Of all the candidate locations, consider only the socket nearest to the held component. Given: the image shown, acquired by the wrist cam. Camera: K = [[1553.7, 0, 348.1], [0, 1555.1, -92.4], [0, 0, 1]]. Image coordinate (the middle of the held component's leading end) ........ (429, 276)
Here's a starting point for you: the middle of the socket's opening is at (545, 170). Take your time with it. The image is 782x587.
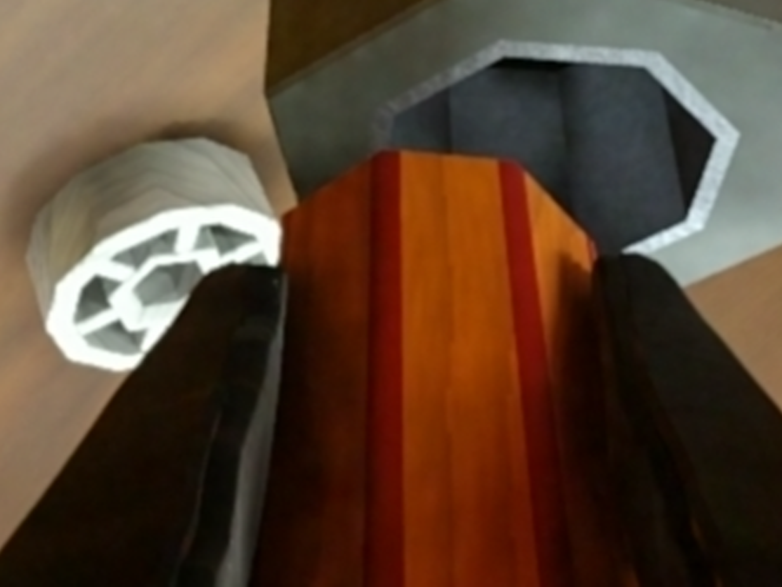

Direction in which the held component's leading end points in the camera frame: [0.02, -0.47, 0.88]
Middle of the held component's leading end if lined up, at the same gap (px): (554, 256)
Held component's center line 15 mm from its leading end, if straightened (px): (436, 481)
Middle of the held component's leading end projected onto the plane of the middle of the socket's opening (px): (426, 190)
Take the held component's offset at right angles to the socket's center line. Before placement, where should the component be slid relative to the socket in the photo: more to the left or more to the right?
It should be slid more to the right.
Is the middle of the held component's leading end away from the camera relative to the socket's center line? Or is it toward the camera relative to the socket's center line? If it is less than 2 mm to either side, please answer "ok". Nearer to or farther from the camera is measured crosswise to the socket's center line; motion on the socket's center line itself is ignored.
ok
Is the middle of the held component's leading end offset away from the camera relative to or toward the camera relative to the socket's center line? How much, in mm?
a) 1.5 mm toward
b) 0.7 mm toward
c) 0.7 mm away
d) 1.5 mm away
d
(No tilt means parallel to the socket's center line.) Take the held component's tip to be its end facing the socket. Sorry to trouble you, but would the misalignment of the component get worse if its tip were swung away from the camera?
Yes
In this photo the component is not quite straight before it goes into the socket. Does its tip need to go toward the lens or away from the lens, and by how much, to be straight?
Toward the lens, 13°
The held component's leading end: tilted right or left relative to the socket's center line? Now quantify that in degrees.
Left, 1°
